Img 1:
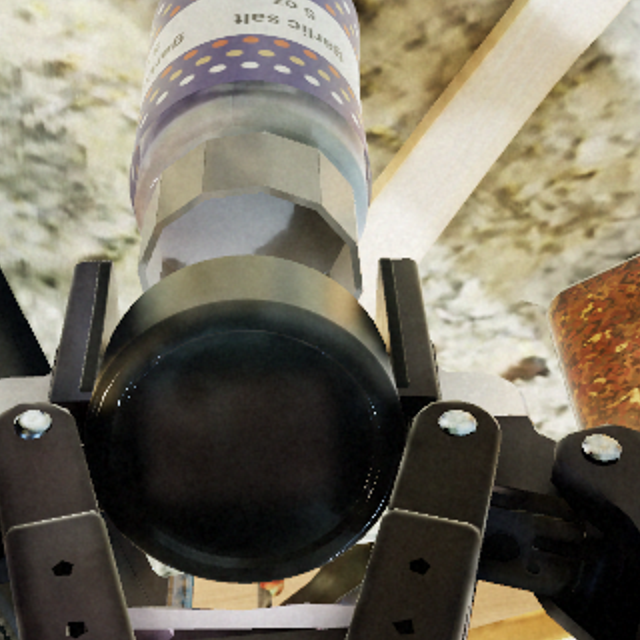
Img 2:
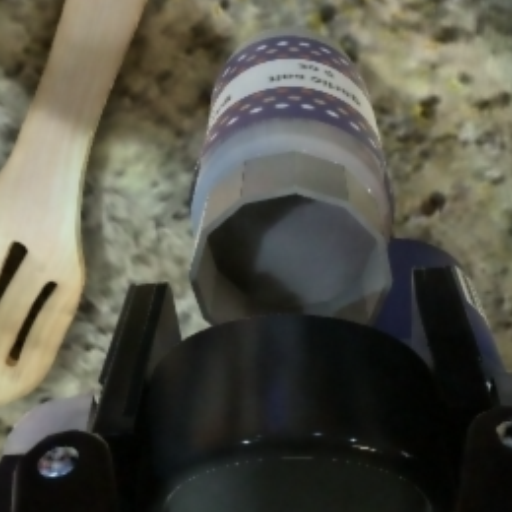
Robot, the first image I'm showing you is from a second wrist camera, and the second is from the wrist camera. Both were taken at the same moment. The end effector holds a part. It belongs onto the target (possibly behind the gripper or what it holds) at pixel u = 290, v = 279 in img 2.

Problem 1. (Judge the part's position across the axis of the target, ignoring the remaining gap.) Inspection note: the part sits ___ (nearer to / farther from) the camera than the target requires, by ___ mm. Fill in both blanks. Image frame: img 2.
Farther from, 2 mm
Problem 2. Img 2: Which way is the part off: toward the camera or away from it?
Away from the camera, 2 mm.
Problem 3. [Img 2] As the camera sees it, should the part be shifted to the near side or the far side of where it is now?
the near side
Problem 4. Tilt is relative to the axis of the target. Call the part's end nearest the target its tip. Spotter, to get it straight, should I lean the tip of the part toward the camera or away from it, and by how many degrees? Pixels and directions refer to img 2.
Away from the camera, 17°
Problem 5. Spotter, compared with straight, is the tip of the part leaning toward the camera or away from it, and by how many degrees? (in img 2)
Toward the camera, 17°
